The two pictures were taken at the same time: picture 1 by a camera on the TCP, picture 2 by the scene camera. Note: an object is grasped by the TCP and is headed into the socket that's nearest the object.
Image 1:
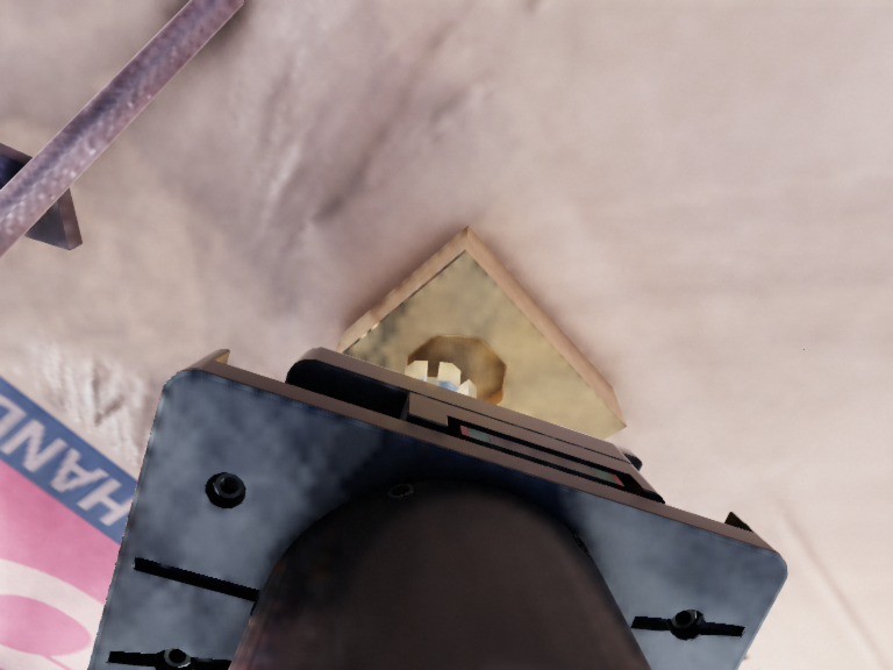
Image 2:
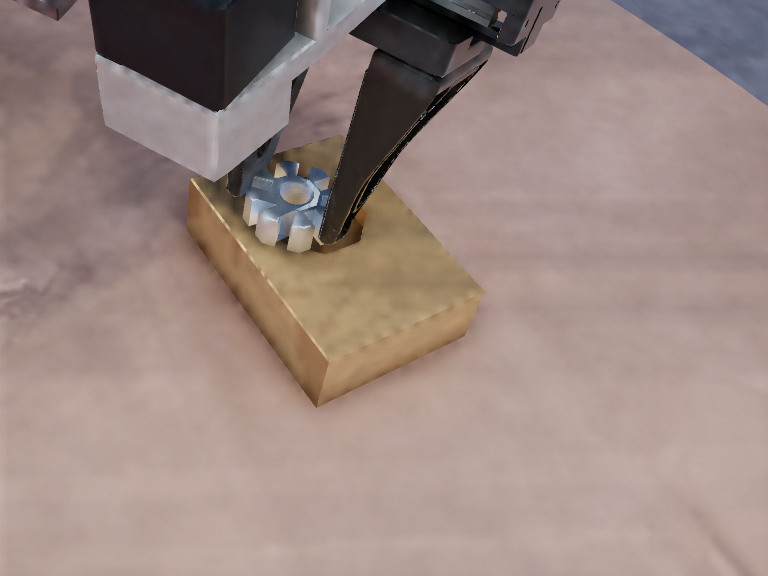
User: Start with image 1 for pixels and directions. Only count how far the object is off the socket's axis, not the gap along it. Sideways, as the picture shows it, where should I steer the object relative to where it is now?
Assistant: Further right
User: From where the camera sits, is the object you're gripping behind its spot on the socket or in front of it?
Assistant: Behind
